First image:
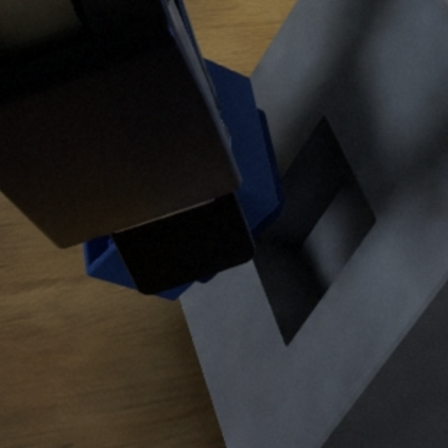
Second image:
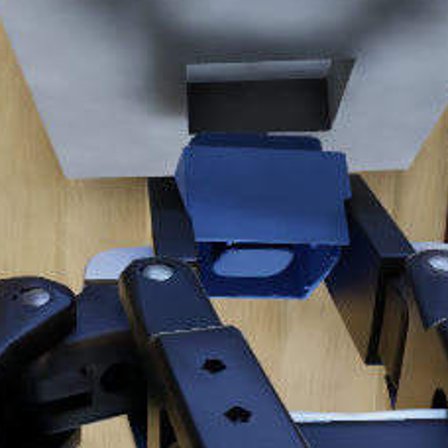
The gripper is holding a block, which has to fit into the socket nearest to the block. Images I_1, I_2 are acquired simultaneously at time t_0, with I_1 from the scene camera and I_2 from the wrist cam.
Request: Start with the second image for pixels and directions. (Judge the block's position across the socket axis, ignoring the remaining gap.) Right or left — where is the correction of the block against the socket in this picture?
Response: Right
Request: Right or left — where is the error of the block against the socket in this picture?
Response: Left
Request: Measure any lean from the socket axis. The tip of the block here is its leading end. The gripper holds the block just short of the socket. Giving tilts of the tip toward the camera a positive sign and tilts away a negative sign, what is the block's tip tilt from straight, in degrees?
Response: -6°
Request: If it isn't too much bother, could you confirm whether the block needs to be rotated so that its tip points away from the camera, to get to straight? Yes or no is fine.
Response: No
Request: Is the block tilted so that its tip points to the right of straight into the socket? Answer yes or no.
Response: no
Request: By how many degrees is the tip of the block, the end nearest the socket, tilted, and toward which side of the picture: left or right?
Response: 2° to the left
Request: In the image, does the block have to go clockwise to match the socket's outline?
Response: No.
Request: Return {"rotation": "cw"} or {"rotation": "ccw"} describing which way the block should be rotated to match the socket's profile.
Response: {"rotation": "ccw"}
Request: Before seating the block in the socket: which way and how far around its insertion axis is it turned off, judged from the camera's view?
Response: clockwise 11°
